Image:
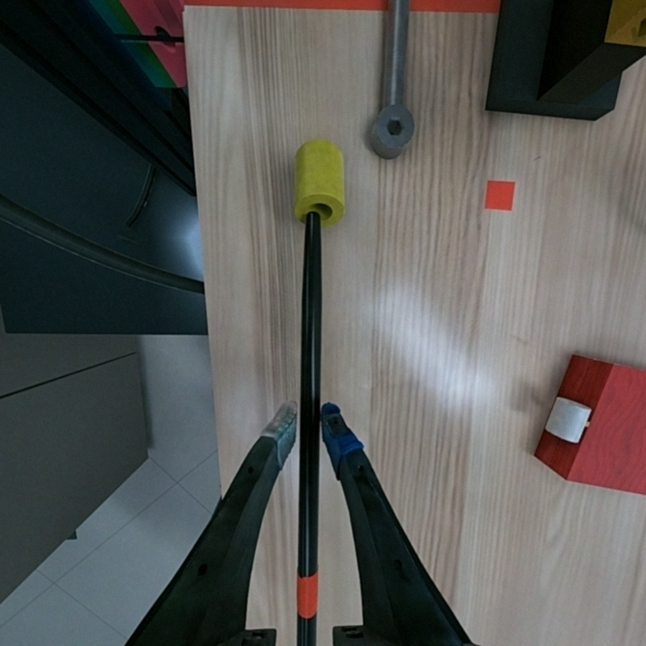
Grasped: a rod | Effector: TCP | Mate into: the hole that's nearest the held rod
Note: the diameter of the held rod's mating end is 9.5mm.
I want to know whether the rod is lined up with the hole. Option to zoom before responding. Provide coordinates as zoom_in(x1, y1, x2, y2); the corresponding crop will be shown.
zoom_in(270, 170, 380, 280)
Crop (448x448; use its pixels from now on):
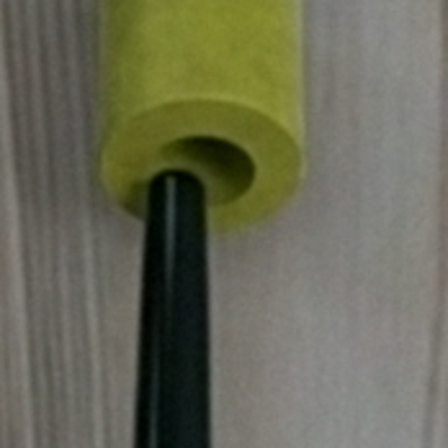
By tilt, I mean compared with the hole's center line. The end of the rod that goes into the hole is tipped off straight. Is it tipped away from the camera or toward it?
toward
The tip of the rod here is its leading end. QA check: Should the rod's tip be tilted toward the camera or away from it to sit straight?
The tip should be tilted 12° away from the camera.
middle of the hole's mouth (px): (201, 173)
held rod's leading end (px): (176, 174)
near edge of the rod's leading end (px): (176, 160)
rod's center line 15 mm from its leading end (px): (174, 289)
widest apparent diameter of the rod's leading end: 59 px
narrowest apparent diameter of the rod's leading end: 27 px
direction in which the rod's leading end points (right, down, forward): [0.02, -1.00, -0.03]
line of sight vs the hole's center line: 53 degrees
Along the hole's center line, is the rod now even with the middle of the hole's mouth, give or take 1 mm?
yes
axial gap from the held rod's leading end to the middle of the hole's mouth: 0 mm
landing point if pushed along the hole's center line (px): (176, 172)
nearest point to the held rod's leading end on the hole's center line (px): (201, 175)
